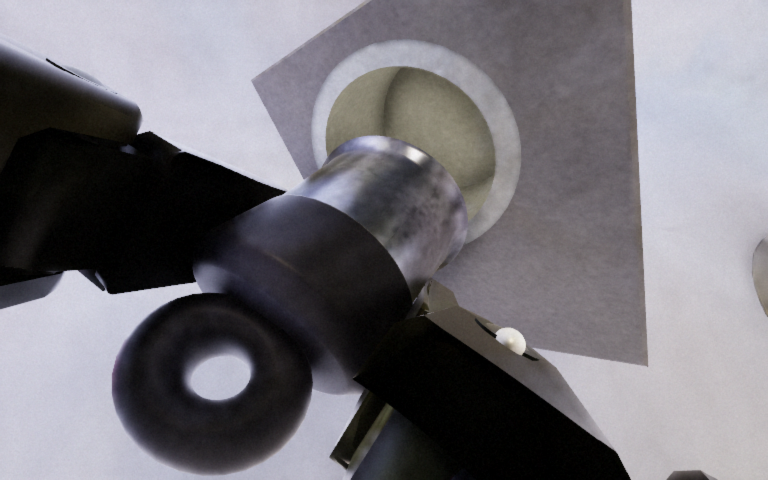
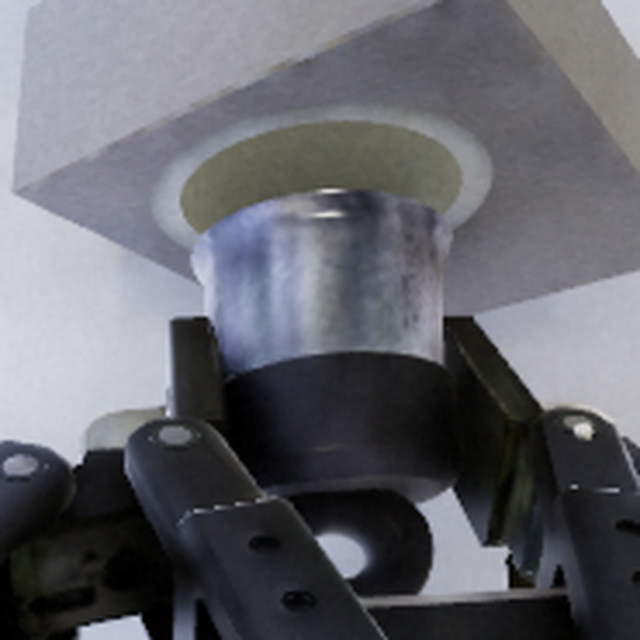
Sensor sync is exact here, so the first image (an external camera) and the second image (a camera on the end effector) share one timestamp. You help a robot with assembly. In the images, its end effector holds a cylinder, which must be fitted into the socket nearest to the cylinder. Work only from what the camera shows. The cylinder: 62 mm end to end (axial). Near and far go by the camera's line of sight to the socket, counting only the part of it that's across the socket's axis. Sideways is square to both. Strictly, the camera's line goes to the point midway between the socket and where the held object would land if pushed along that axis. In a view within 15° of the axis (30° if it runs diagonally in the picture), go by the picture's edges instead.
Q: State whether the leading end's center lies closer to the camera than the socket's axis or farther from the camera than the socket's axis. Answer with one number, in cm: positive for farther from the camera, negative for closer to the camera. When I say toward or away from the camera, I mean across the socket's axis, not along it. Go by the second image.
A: 1.28
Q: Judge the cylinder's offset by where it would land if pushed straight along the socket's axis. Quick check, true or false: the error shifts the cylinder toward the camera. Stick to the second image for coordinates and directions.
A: False
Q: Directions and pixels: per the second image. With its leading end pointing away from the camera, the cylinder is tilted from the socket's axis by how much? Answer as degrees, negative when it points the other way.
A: 0
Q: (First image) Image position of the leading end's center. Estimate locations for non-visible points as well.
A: (386, 212)
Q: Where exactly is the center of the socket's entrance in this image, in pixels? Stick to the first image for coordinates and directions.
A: (399, 164)
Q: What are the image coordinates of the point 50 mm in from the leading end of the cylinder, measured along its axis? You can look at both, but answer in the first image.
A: (225, 377)
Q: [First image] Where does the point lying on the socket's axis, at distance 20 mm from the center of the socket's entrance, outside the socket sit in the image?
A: (351, 206)
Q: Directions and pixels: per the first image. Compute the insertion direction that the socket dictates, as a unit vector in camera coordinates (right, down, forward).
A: [0.50, -0.56, 0.66]
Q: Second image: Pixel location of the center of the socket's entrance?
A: (321, 197)
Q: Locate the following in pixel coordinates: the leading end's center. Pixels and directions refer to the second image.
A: (321, 251)
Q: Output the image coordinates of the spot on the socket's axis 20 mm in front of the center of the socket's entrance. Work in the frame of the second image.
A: (328, 315)
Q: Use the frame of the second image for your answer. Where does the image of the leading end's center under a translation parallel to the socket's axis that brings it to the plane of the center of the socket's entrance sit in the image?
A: (320, 235)
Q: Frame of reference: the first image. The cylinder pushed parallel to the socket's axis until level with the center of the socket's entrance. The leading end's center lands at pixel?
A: (391, 207)
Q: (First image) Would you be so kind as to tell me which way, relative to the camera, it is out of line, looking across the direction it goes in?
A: Away from the camera
